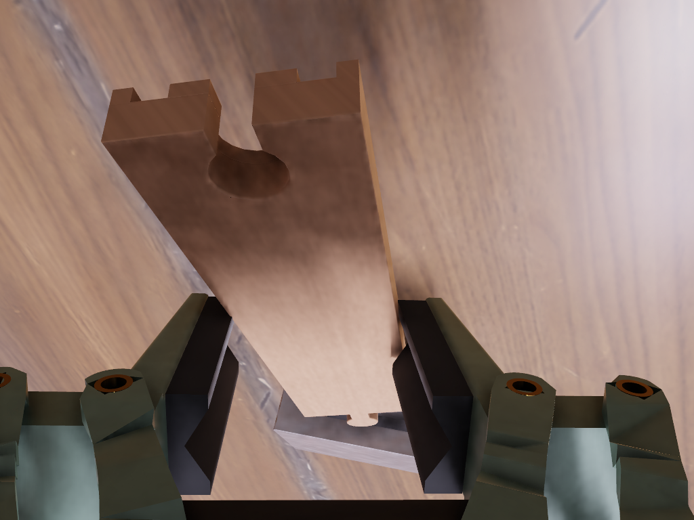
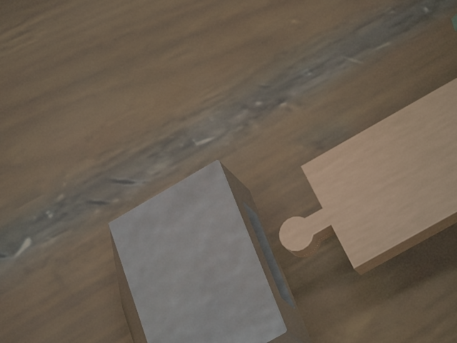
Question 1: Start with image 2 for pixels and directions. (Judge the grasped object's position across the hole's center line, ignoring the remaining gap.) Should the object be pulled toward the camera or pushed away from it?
pushed
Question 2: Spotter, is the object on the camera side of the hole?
Yes
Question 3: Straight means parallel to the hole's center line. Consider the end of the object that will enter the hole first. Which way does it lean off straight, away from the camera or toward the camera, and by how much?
Toward the camera, 3°
